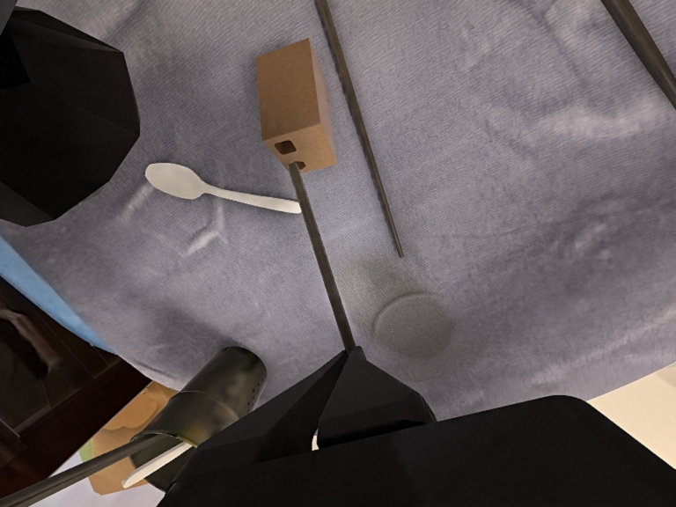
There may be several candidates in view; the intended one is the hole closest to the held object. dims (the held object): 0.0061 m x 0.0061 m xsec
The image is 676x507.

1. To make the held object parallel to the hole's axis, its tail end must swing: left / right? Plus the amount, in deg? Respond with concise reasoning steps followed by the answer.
Leading end at x=292, y=164
50 mm back along its center line: x=316, y=239
If it were straight, that would be at x=300, y=243
The difference has a component of 15.7 px right
At about 1.76 px/mm, that's 15.7 / 1.76 = 8.9 mm
Its tail end leans asin(8.9 / 50) = 10° that way, so its leading end points left
So: Left, 10°
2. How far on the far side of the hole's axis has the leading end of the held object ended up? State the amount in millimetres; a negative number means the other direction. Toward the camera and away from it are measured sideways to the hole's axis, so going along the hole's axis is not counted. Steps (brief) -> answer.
Leading end at x=292, y=164, hole at x=285, y=147
Gap along the axis ≈ 9.0 mm
Pushed straight in, it lands at x=290, y=151
Its miss has a component of 3.8 px to the far side
Scale that way ≈ 1.1 px/mm
Offset = 3.8 / 1.1 = 3.5 mm
So: 3.5
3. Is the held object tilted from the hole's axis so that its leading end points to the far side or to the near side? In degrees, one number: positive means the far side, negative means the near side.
2
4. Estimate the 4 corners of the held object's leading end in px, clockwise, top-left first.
x=286, y=163, x=295, y=160, x=297, y=165, x=289, y=168
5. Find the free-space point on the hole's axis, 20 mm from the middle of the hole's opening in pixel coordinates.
x=288, y=178
